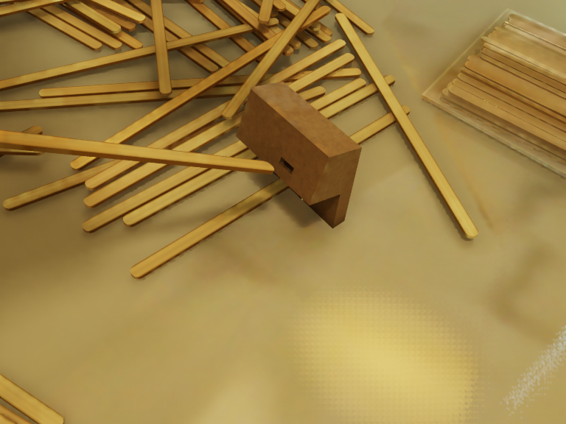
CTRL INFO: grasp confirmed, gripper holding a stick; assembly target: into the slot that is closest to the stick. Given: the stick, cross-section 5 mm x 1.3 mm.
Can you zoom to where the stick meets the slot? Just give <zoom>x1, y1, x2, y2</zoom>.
<zoom>190, 100, 330, 240</zoom>
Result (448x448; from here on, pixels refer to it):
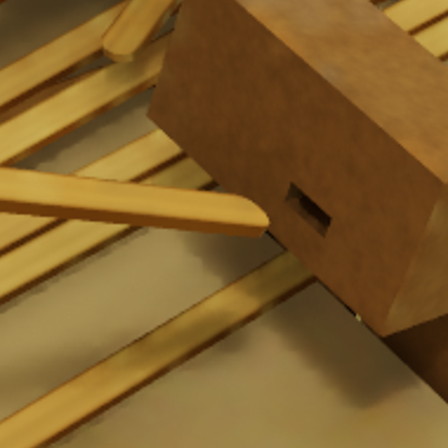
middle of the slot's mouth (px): (307, 209)
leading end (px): (260, 217)
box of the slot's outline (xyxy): [284, 181, 332, 238]
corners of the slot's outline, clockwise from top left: (291, 181), (332, 218), (324, 238), (284, 201)
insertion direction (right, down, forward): [0.71, -0.26, 0.66]
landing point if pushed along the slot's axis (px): (312, 202)
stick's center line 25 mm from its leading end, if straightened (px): (57, 276)
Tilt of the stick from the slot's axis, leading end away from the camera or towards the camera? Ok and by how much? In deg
away, 7 deg
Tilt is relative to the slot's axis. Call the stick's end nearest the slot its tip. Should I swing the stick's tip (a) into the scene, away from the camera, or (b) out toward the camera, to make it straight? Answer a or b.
b
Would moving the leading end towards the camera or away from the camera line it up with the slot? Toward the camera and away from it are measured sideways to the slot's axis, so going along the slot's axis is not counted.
away
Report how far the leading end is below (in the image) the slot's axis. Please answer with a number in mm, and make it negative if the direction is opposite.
-0.6
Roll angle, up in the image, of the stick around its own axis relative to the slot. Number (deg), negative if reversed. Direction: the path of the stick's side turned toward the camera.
-2
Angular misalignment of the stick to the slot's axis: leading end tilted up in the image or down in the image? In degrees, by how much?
down, 15 deg
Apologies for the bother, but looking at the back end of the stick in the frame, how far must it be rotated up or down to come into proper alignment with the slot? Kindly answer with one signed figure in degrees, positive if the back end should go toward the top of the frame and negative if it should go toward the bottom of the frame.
-15°
